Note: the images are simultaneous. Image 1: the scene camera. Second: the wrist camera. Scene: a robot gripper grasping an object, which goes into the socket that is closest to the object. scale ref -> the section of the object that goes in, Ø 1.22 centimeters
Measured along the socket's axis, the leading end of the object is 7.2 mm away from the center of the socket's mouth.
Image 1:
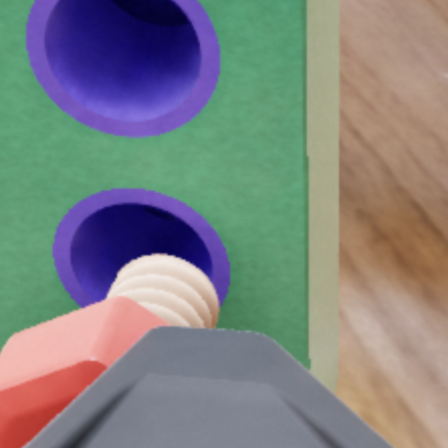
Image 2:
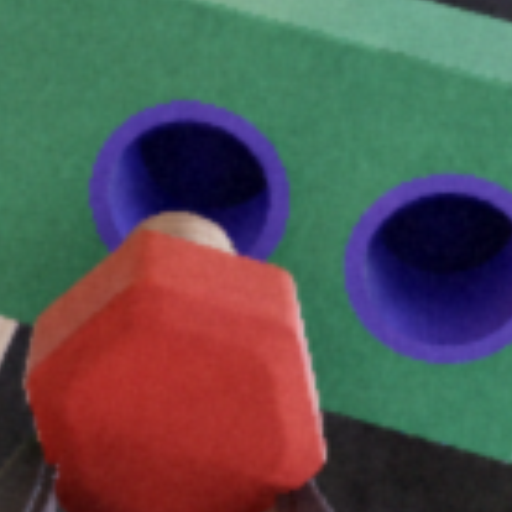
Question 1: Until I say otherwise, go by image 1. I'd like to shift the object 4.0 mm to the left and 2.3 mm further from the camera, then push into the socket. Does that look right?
No. Swing the object's back end 3 deg to the right and 7 deg further from the camera, pivoting on its leading end. Then make that move, and push it straight in.
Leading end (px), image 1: (166, 299)
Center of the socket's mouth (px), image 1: (141, 264)
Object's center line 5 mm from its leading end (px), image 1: (156, 322)
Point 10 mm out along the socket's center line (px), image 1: (121, 318)
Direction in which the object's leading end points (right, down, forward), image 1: [0.22, -0.55, 0.81]
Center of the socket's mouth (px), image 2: (188, 198)
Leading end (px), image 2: (176, 265)
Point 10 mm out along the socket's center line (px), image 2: (175, 231)
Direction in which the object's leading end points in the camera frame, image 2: [0.06, -0.42, 0.90]
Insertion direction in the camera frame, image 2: [0.19, -0.39, 0.90]
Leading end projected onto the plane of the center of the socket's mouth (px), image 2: (185, 240)
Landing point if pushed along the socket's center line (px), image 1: (179, 261)
